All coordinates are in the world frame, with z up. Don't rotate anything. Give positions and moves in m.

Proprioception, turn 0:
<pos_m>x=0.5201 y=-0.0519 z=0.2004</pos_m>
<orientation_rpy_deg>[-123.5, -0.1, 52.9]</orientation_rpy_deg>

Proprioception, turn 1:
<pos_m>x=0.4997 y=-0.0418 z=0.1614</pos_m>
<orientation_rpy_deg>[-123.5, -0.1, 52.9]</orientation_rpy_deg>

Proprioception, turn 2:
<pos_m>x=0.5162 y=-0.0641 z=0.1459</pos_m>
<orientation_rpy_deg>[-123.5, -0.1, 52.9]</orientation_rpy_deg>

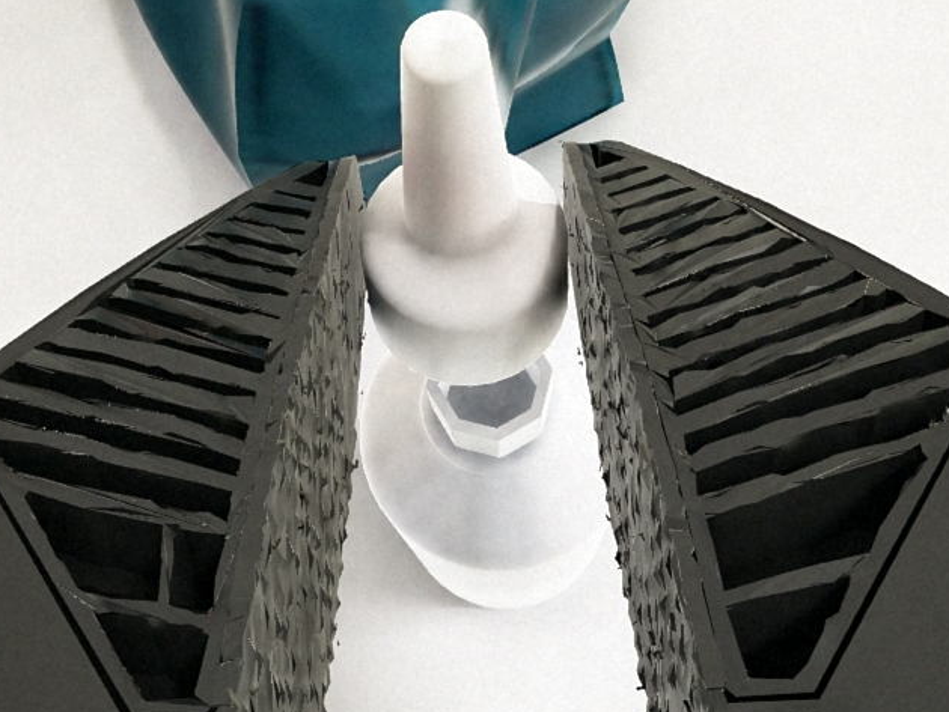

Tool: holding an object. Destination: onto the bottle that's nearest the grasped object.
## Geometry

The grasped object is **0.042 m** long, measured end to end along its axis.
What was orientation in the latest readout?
[-123.5, -0.1, 52.9]

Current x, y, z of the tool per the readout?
x=0.5162 y=-0.0641 z=0.1459

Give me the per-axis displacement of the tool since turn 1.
x=0.0165 y=-0.0223 z=-0.0155
